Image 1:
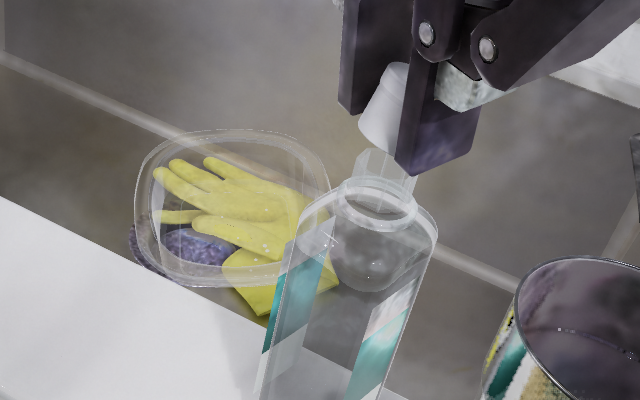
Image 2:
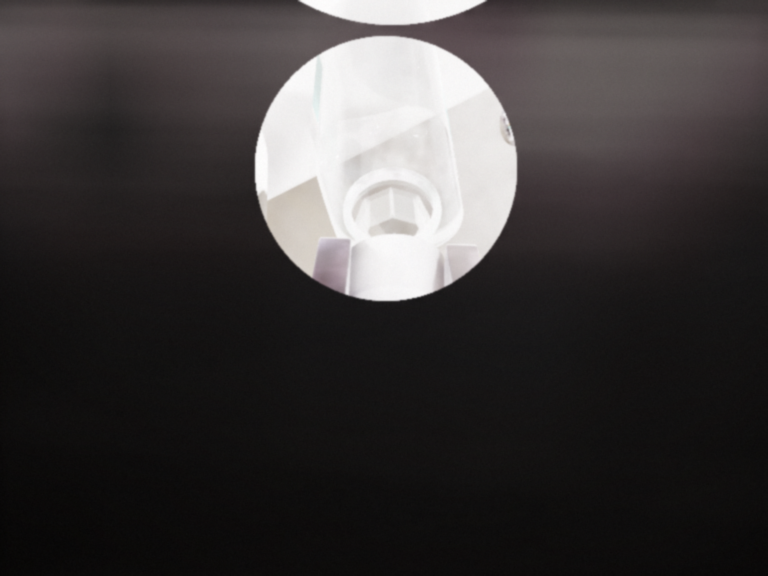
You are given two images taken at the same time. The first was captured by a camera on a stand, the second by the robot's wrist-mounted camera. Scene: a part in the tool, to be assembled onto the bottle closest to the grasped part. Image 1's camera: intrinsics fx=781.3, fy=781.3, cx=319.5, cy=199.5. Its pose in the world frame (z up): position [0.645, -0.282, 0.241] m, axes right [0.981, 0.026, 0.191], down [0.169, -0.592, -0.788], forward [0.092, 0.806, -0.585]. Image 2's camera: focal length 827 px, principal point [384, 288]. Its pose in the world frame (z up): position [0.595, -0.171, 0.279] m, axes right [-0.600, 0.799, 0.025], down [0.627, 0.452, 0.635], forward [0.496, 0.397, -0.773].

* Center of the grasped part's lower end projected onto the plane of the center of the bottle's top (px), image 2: [393, 243]
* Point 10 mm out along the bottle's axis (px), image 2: [395, 271]
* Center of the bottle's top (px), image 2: [394, 244]
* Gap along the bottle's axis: 8 mm
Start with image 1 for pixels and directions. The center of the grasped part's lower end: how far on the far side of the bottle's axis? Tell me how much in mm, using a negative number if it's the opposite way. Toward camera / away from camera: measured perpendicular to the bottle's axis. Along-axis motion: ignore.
0
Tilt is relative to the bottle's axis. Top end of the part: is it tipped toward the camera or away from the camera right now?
away
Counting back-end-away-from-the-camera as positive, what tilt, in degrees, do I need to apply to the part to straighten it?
-10.6 degrees
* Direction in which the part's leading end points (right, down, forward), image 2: [0.01, -0.82, 0.57]
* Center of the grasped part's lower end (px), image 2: [394, 264]
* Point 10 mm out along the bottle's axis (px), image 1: [396, 134]
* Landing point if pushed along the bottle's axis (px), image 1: [387, 165]
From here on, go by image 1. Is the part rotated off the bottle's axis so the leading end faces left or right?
Left
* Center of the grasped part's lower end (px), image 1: [394, 141]
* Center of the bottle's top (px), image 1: [388, 164]
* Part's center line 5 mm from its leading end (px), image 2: [394, 282]
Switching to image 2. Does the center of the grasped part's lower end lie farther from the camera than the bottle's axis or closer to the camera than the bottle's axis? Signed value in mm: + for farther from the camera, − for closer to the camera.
0
